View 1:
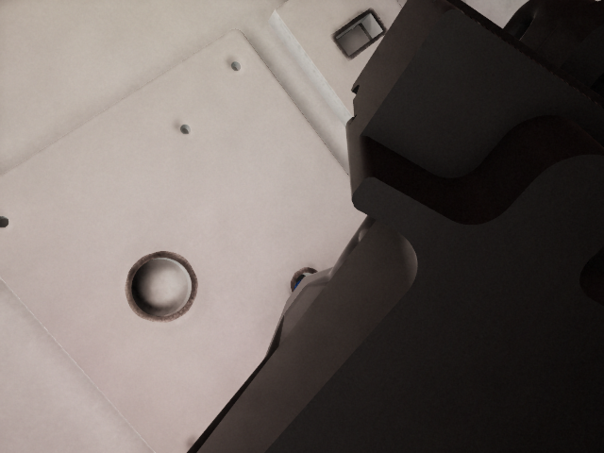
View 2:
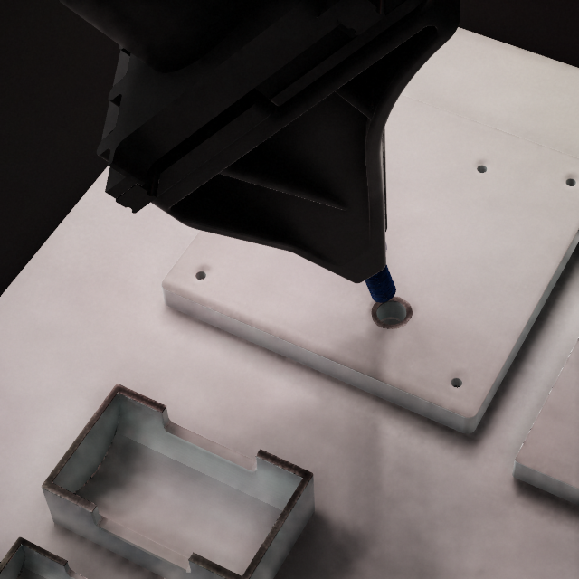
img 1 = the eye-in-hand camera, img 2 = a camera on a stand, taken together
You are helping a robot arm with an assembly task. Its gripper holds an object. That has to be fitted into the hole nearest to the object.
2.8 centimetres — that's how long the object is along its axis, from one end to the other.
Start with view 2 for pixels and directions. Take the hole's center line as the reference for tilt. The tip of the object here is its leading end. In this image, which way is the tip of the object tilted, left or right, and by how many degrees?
Right, 15 degrees
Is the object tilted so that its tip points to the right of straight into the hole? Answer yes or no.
yes
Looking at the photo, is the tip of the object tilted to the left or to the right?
To the right.
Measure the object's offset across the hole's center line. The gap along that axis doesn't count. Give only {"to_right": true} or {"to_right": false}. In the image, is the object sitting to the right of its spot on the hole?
{"to_right": false}
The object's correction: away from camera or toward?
Toward the camera.
